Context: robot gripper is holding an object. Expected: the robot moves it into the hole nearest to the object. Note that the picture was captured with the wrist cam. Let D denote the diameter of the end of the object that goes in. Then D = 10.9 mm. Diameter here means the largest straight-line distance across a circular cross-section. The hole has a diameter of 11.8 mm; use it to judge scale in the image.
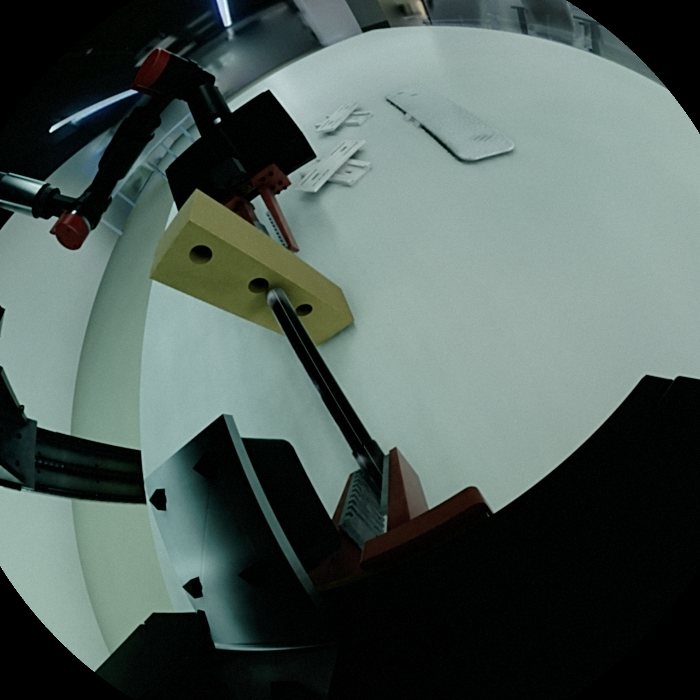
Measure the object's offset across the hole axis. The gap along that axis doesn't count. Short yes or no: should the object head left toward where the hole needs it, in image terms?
Yes
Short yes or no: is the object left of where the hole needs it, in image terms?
No
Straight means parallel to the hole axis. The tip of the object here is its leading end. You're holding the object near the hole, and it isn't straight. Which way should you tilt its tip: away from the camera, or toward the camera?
away
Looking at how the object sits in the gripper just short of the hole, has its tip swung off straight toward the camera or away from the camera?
Its tip has swung 4° toward the camera.
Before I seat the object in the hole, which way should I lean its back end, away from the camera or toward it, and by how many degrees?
Toward the camera, by 4 degrees.
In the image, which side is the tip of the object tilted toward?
Left
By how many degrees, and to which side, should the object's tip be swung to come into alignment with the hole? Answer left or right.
13 degrees, right
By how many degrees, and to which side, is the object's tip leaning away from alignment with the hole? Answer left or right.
13 degrees, left
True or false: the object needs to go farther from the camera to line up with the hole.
False
